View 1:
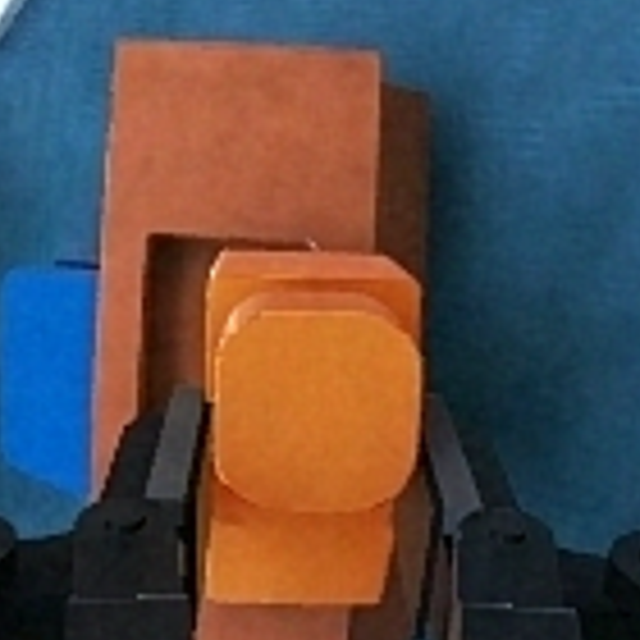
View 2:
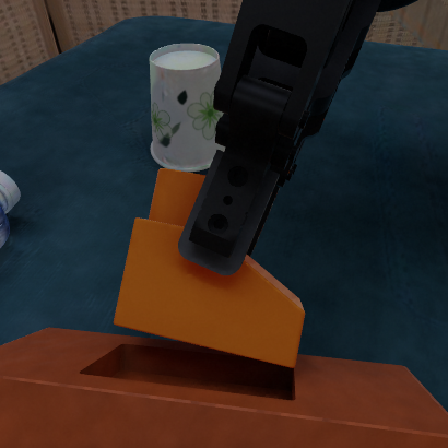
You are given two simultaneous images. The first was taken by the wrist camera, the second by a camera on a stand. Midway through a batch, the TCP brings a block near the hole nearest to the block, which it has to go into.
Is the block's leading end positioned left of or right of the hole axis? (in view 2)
Right
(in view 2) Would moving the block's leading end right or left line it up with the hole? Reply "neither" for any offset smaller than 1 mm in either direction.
Left
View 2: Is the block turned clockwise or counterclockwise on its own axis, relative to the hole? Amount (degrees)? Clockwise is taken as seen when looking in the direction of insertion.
Counterclockwise, 1 degree
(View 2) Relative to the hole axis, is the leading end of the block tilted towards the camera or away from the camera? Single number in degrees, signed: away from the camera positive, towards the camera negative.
0
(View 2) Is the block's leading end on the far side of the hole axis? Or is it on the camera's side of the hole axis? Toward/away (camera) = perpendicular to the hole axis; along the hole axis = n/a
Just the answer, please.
Far side
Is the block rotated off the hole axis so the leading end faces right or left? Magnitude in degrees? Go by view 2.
Left, 8 degrees
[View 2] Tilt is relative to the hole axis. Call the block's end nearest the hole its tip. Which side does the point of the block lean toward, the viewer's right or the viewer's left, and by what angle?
The viewer's left, 8°
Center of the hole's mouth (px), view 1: [222, 400]
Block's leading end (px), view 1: [298, 415]
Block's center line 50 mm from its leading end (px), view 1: [310, 507]
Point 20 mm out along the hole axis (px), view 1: [216, 413]
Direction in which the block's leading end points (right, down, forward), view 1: [0.01, -0.08, 1.00]
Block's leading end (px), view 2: [208, 335]
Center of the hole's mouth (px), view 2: [194, 367]
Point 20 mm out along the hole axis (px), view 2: [198, 307]
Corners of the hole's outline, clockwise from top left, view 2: [77, 373], [122, 343], [293, 362], [295, 401]
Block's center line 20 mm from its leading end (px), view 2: [218, 282]
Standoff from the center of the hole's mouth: 7.2 mm
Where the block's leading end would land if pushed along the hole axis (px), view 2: [207, 354]
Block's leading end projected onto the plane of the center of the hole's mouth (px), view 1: [297, 410]
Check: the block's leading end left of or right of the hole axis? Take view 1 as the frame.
Right
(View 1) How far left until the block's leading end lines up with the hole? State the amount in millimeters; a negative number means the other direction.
15.2
